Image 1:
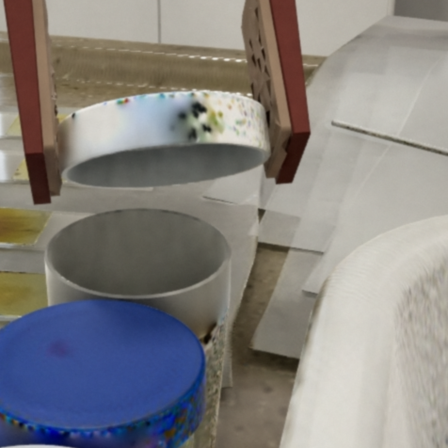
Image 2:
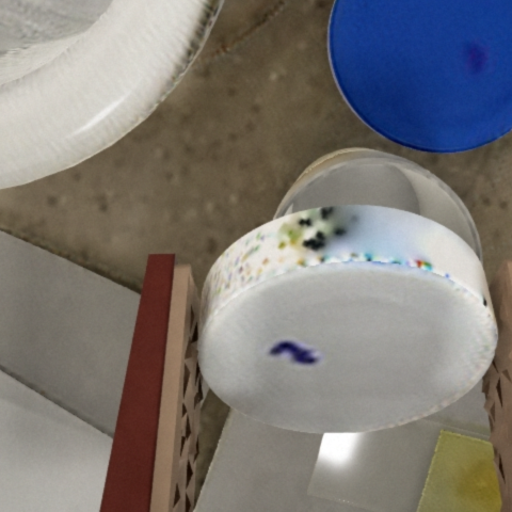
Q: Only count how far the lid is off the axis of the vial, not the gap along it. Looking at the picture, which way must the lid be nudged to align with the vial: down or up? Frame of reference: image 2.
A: Up
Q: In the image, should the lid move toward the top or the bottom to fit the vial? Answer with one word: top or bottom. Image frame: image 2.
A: top
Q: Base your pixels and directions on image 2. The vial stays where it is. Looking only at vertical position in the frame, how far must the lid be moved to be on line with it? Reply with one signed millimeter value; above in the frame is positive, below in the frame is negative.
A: +1 mm
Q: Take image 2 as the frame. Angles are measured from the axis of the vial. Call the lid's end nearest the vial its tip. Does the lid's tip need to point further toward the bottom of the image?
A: Yes
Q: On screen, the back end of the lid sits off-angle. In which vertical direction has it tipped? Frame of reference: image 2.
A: Down
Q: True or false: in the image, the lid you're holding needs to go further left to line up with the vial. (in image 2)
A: False
